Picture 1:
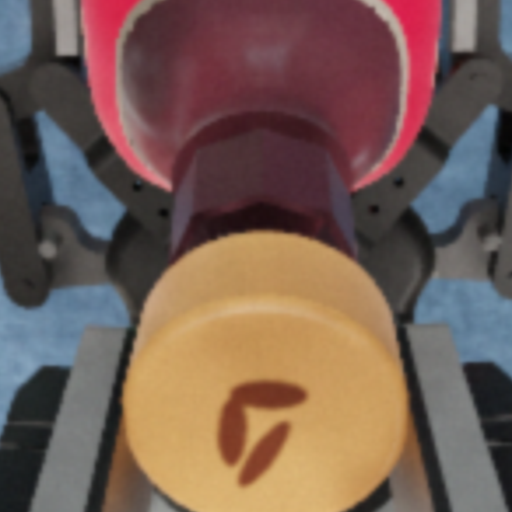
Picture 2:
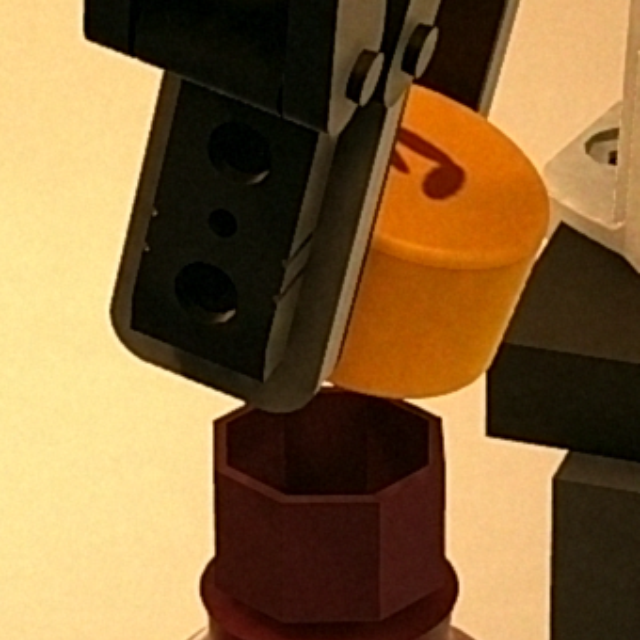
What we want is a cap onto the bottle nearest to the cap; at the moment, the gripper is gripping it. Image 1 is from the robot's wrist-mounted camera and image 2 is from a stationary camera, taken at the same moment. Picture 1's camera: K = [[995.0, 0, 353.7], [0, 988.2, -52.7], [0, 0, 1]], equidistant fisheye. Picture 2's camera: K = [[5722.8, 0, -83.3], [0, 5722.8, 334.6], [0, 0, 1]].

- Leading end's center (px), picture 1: (267, 345)
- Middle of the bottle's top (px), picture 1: (263, 263)
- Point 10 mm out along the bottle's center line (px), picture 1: (264, 318)
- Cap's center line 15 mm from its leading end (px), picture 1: (265, 411)
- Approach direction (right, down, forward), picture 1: [-0.08, -0.44, 0.90]
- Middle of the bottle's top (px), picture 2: (328, 442)
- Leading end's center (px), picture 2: (349, 301)
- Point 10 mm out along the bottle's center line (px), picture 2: (328, 356)
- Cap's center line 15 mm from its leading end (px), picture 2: (401, 183)
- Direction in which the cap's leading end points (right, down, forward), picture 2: [-0.29, 0.76, 0.58]
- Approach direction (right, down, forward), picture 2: [0.04, 0.87, 0.49]
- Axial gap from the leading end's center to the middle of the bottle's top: 16.9 mm
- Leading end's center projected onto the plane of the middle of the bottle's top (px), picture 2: (350, 448)
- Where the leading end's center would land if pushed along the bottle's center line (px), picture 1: (265, 250)

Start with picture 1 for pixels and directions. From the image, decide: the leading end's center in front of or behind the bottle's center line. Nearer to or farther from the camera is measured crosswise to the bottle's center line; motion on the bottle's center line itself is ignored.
In front

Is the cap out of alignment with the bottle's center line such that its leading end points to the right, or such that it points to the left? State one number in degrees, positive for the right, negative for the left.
1

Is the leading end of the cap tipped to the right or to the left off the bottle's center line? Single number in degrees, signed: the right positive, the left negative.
1

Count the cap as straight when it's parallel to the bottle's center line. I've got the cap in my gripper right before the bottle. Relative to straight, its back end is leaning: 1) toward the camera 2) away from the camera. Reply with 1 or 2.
1

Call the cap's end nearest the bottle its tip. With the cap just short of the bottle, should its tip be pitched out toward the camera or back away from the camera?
Out toward the camera
